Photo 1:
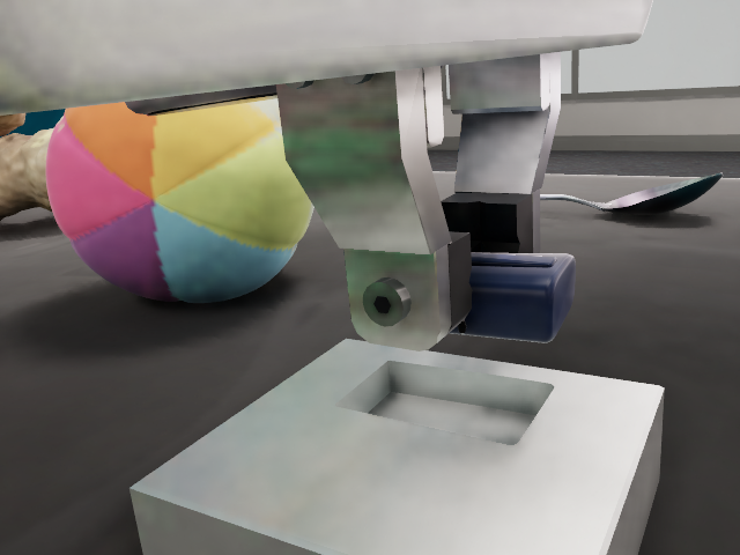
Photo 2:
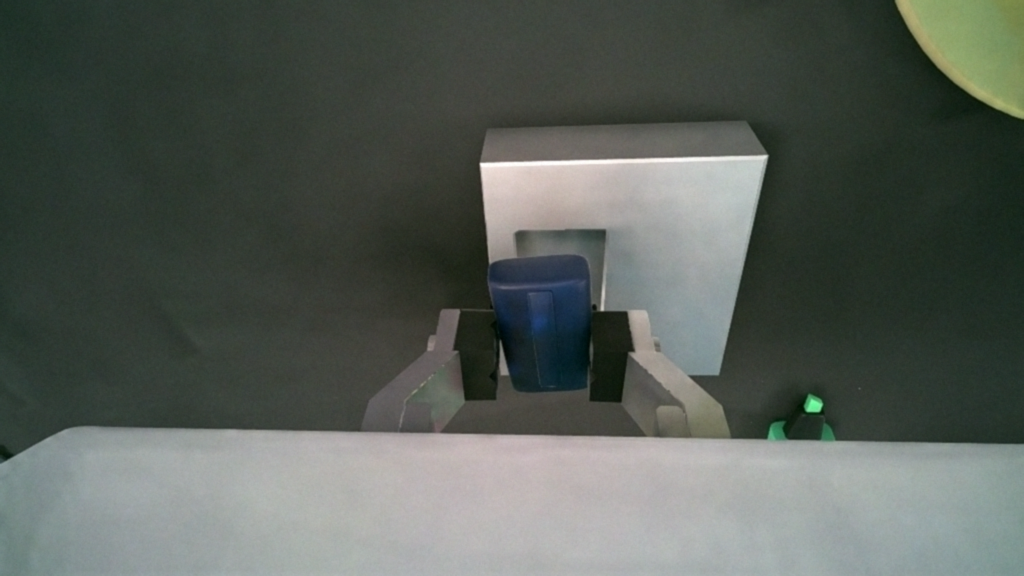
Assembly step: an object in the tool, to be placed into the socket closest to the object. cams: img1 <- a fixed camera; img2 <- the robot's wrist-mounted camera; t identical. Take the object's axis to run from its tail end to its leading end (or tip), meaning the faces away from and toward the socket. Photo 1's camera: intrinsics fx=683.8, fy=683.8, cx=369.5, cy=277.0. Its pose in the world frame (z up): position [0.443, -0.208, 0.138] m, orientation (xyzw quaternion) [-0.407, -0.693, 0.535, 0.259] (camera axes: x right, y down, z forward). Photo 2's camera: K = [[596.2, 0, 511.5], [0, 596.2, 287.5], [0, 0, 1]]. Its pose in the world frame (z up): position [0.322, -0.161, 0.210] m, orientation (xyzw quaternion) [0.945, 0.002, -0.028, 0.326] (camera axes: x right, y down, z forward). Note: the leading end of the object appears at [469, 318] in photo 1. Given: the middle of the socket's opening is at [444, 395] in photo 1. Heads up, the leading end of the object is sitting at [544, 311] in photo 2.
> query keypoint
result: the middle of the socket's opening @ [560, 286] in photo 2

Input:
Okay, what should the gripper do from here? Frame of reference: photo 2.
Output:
Turn the object 4° clockwise, as seen from its tail end. Shift the object 4.6 mm right and 4.3 mm away from the camera. Then slide it straight in.
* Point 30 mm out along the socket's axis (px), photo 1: [437, 258]
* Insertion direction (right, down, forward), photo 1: [0.08, 0.95, 0.29]
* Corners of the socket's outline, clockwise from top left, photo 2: [512, 230], [609, 228], [603, 336], [519, 336]
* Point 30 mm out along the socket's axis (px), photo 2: [562, 359]
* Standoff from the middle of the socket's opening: 16.1 mm
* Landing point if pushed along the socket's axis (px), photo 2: [545, 275]
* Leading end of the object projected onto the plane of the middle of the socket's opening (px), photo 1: [472, 389]
